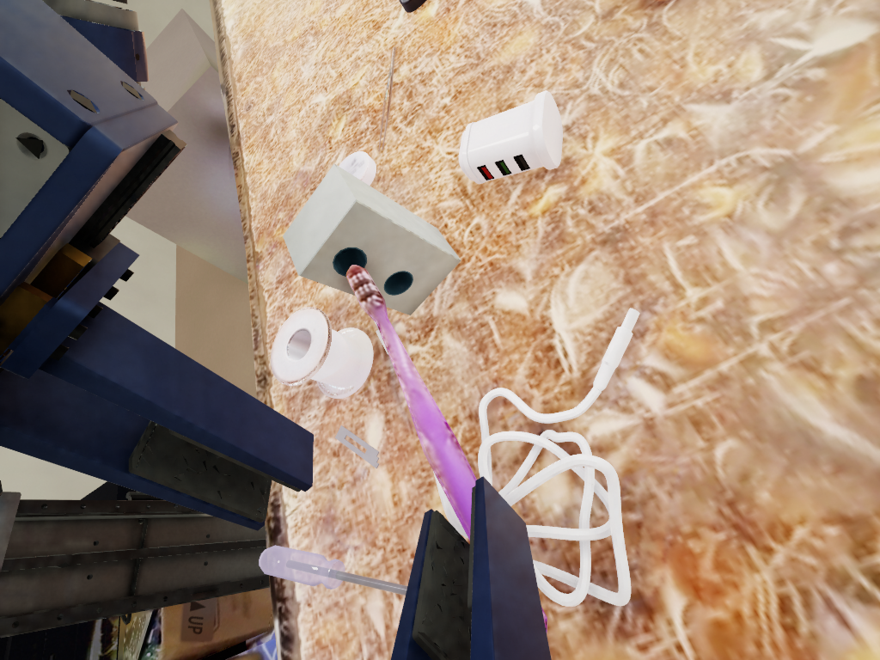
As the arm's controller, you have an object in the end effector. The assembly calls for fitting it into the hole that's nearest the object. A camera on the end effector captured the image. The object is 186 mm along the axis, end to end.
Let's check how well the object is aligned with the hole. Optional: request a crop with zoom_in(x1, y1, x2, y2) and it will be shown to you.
zoom_in(300, 210, 440, 350)
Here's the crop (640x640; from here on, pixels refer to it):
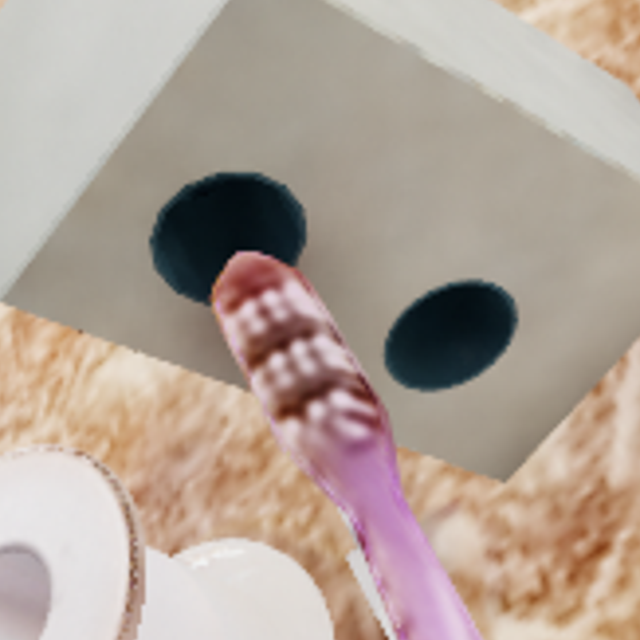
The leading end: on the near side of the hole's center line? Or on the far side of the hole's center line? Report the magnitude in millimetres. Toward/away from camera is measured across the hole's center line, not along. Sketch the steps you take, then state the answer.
Leading end at (249,270), hole at (229,241)
Gap along the axis ≈ 3.1 mm
Pushed straight in, it lands at (241,254)
Its miss has a component of 17.0 px to the far side
Scale that way ≈ 6.23 px/mm
Offset = 17.0 / 6.23 = 2.7 mm
Answer: far side, 2.7 mm
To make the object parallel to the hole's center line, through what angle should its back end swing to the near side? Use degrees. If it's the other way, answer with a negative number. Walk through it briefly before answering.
Leading end at (249,270)
50 mm back along its center line: (410,593)
If it were straight, that would be at (402,567)
The difference has a component of 29.3 px to the far side
At about 5.54 px/mm, that's 29.3 / 5.54 = 5.3 mm
Its back end leans asin(5.3 / 50) = 6° that way, so its leading end points to the near side
Answer: 6
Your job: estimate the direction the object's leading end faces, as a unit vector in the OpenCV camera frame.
[-0.44, -0.77, 0.47]
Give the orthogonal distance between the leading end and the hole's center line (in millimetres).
2.8 mm
